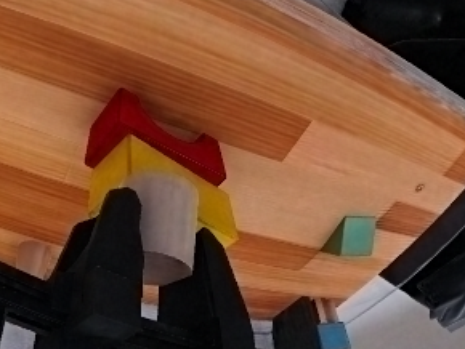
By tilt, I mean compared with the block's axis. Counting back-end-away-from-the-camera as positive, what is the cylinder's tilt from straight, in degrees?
10 degrees

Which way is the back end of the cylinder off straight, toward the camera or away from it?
Away from the camera, by 10°.

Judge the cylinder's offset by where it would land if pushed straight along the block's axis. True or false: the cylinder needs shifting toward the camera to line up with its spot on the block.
False

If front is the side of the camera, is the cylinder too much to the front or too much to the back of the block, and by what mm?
Too much to the front, 27.2 mm.

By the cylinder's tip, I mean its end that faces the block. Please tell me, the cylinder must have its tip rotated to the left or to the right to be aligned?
To the left.

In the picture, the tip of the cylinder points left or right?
right

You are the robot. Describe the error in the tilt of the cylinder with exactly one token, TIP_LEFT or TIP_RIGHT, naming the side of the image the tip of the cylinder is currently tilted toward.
TIP_RIGHT

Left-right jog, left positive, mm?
-2.2 mm

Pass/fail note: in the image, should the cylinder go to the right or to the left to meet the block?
To the right

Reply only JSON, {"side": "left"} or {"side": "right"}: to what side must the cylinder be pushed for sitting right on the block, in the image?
{"side": "right"}
